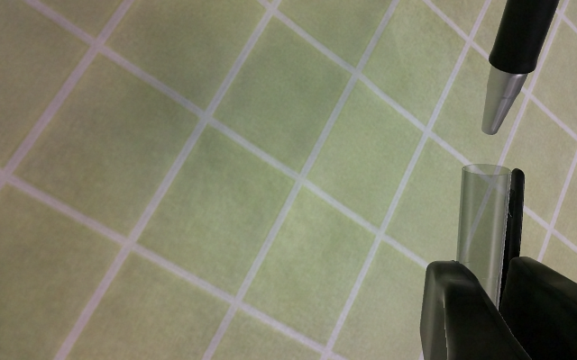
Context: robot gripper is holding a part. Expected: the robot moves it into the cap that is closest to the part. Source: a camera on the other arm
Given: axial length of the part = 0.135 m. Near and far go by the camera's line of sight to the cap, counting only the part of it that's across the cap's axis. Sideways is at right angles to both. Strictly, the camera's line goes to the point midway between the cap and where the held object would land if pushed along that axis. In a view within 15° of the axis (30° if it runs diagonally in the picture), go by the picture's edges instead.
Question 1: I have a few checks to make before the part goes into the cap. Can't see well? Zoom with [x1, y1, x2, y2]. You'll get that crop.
[367, 10, 577, 220]
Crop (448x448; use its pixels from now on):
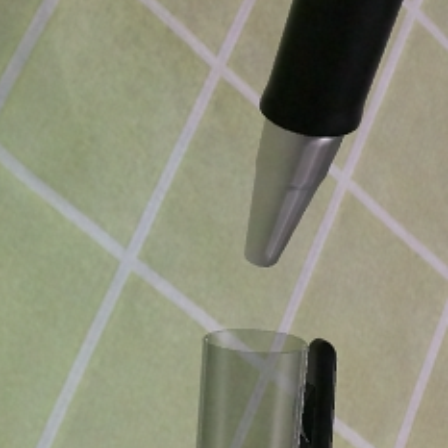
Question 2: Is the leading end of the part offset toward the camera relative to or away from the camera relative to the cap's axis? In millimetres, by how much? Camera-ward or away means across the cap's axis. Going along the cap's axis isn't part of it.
away, 0.4 mm
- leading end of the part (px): (260, 259)
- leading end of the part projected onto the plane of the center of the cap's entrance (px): (253, 339)
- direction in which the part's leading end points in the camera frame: [-0.04, 0.77, 0.64]
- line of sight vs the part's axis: 59°
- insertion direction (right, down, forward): [0.02, 0.96, 0.26]
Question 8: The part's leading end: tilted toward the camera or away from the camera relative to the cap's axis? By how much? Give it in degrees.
away, 22°
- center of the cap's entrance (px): (254, 340)
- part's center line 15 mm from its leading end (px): (307, 119)
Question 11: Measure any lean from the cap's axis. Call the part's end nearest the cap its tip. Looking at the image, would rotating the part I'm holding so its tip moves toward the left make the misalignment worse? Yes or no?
Yes
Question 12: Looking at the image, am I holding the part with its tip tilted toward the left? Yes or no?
Yes
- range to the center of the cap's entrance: 11.9 cm
